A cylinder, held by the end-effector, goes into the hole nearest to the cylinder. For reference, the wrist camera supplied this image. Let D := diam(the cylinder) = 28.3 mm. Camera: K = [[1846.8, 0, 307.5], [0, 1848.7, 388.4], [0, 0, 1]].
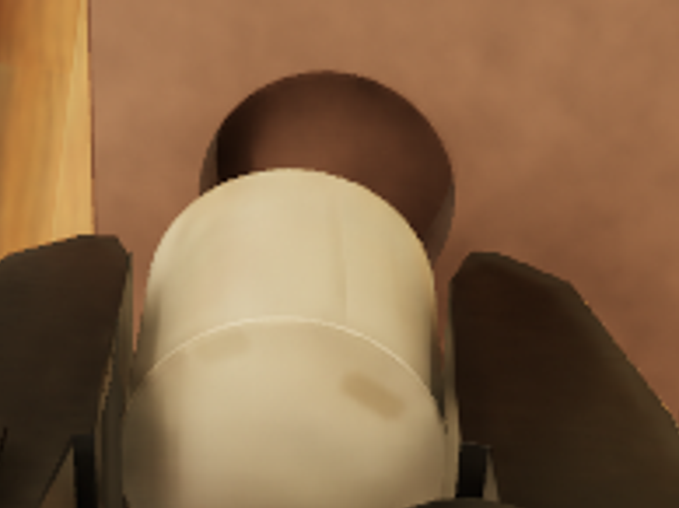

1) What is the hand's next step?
Swing the cylinder's tail end 4° left and 9° closer to the camera, pivoting on its leading end. Shift the cylinder 1.5 mm right and 2.0 mm closer to the camera. Then slide it straight in.
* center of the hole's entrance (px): [326, 198]
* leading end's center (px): [291, 299]
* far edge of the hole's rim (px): [302, 317]
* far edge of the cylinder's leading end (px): [265, 418]
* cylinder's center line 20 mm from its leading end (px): [286, 403]
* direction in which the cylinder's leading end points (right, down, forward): [0.01, -0.51, 0.86]
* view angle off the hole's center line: 16°
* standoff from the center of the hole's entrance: 30.9 mm
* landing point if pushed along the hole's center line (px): [309, 212]
